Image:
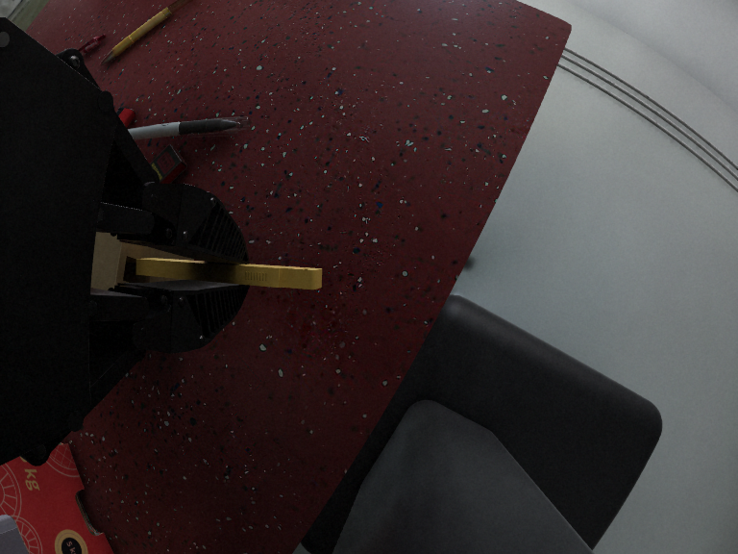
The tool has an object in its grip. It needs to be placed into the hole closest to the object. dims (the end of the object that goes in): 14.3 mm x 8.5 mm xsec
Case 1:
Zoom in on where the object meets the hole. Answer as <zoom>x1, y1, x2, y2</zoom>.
<zoom>70, 190, 210, 330</zoom>
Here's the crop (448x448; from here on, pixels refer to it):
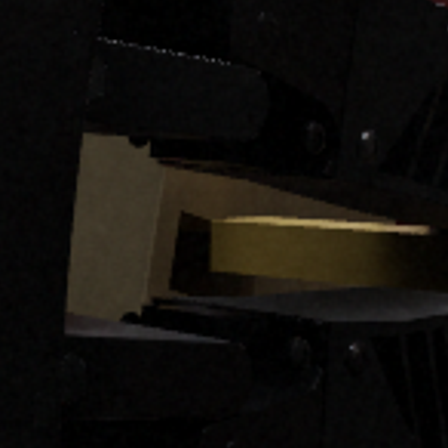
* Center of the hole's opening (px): [210, 260]
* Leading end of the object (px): [236, 242]
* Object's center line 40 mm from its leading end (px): [416, 256]
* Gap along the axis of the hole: 3 mm
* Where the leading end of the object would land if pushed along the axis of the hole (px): [224, 242]
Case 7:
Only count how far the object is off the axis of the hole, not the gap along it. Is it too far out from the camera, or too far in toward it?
Too far out from the camera, 4 mm.
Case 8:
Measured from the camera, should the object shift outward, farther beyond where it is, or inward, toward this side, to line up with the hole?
Inward
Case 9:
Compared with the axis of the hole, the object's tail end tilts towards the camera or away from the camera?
Towards
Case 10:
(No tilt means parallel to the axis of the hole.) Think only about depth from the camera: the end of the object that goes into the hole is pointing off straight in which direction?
Away from the camera
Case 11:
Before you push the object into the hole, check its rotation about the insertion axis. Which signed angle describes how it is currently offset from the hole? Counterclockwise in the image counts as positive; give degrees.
+14°
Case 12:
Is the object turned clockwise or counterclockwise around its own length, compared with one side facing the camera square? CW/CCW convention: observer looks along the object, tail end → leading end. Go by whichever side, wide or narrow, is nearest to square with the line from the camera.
Counterclockwise
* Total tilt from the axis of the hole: 3 deg
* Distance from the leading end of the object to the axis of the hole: 5 mm
